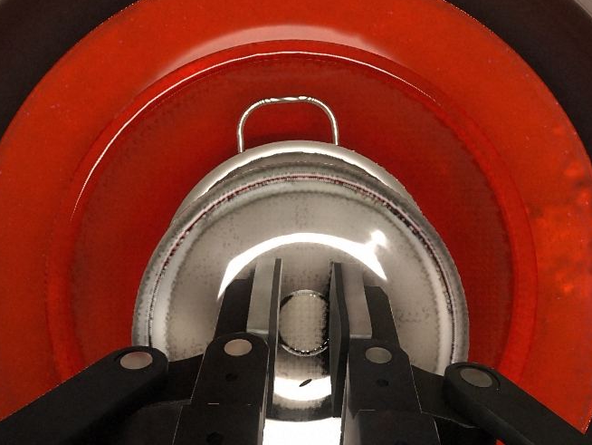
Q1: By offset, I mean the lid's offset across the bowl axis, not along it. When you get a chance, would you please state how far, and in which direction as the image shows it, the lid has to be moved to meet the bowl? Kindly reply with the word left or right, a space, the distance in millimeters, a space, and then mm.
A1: left 1.5 mm

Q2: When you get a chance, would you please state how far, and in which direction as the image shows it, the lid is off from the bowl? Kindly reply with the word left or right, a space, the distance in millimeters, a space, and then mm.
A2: right 1.5 mm

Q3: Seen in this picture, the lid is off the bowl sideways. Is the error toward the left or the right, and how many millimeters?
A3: Toward the right, 1.5 mm

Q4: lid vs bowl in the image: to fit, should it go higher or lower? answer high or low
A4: high

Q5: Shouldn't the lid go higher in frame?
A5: Yes

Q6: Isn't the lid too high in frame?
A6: No

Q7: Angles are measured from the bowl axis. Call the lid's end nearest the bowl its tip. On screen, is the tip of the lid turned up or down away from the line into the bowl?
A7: down
